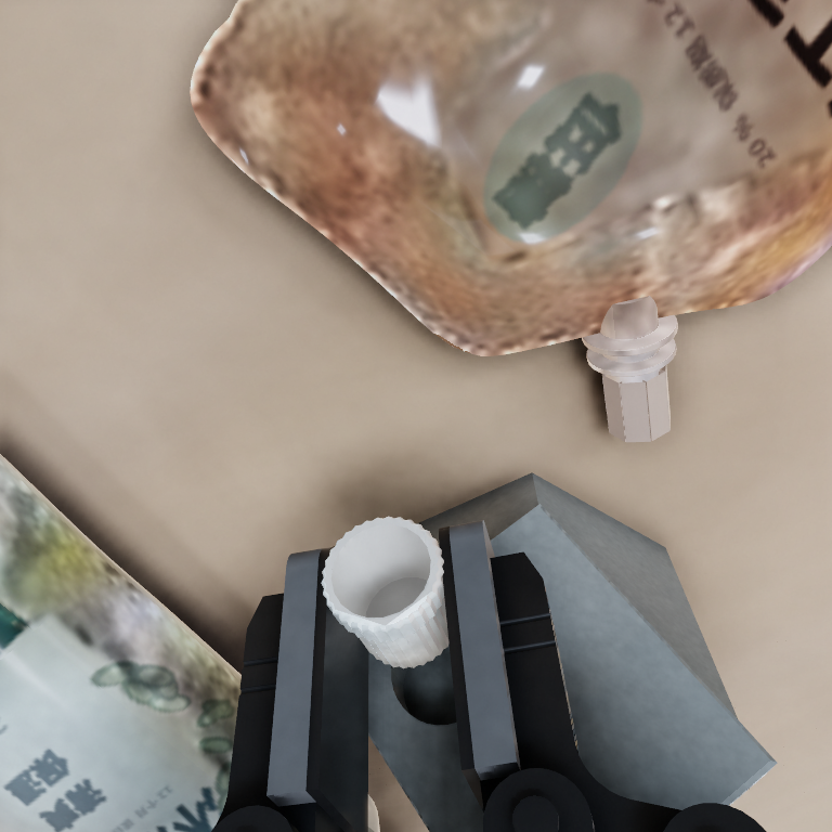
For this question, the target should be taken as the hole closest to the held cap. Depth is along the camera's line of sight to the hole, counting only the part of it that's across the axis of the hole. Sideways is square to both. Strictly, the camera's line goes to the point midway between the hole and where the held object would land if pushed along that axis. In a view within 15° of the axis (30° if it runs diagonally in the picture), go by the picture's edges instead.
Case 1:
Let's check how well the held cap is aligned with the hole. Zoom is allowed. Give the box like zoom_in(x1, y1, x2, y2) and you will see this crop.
zoom_in(310, 490, 590, 770)
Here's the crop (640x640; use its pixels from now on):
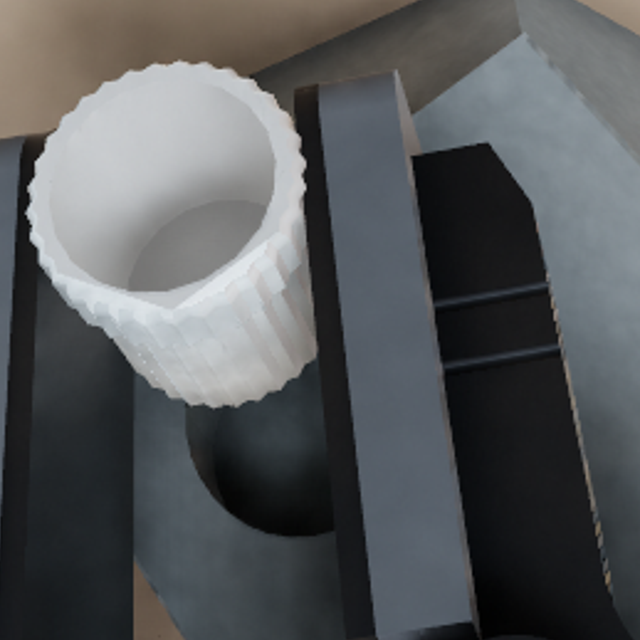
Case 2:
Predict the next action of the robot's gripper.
Swing the held cap's rear end 7° toward the camera, pivoting on its leading end. Shift the held cap 4.6 mm toward the camera. Then slide it straight in.
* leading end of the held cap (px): (228, 300)
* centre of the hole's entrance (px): (297, 416)
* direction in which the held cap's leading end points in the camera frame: [0.22, 0.60, 0.77]
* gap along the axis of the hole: 15.6 mm
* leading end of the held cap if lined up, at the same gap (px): (261, 356)
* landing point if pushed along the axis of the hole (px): (267, 364)
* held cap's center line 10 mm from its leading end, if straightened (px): (200, 252)
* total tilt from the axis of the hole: 7°
